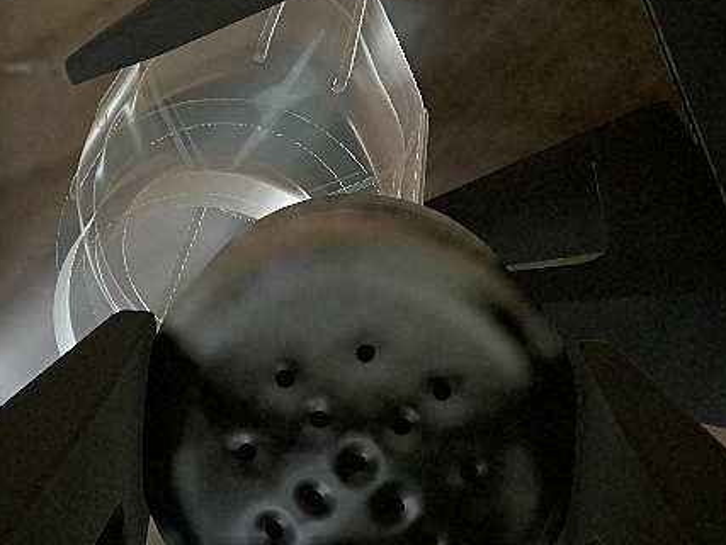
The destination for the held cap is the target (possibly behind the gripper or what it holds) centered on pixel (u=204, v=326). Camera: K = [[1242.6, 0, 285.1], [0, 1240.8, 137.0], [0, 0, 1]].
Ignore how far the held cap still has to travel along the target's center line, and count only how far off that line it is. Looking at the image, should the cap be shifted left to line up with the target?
Yes
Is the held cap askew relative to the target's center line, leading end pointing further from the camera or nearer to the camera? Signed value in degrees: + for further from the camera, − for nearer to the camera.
11
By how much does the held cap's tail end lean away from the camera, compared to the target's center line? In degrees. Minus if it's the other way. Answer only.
-11
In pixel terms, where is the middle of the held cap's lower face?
(355,378)
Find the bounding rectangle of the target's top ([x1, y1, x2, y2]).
[52, 182, 357, 462]
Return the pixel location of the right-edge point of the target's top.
(357,356)
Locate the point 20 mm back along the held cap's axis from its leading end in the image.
(356,455)
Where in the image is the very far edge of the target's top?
(181,461)
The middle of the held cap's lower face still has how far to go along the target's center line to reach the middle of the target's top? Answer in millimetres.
9.7 mm
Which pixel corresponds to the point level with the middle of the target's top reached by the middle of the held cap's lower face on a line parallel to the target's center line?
(357,331)
